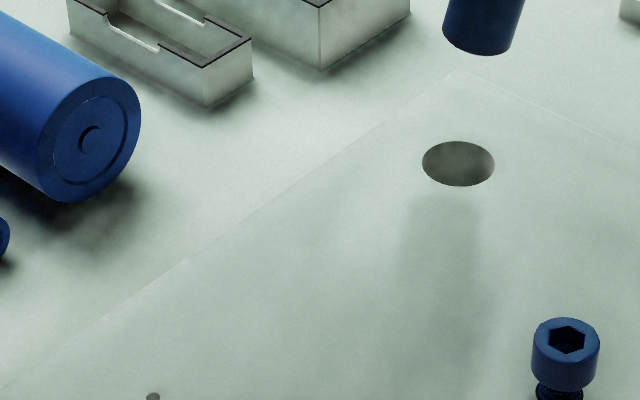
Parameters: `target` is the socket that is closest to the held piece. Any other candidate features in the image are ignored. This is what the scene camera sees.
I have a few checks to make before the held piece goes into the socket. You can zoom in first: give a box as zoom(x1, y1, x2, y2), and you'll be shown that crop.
zoom(330, 0, 620, 290)
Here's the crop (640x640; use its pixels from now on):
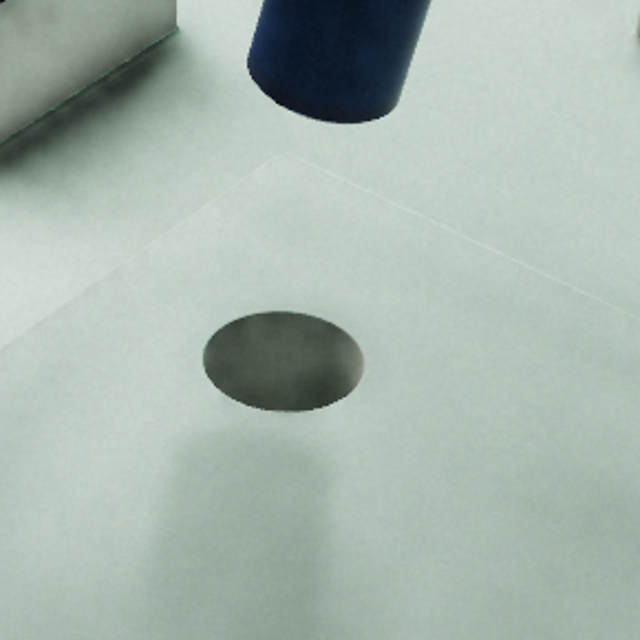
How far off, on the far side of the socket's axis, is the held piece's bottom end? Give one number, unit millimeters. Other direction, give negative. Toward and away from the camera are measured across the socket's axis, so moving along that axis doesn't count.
5.4
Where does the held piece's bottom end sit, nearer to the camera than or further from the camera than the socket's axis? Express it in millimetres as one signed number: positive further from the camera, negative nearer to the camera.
5.4
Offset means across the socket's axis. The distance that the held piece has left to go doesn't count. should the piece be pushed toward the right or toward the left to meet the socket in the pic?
toward the left
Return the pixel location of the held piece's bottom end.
[322, 81]
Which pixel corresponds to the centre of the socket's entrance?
[283, 360]
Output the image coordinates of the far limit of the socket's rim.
[287, 311]
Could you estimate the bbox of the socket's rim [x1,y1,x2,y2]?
[203, 311, 364, 410]
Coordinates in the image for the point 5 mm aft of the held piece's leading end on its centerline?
[335, 39]
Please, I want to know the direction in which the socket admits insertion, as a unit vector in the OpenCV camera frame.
[0.01, 0.77, 0.64]
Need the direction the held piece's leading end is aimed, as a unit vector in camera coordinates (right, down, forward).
[-0.18, 0.75, 0.63]
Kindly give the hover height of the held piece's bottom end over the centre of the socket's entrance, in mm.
31.4 mm
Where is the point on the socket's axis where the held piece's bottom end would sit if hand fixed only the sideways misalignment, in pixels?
[299, 110]
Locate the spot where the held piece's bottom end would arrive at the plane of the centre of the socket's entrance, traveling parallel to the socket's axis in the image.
[305, 329]
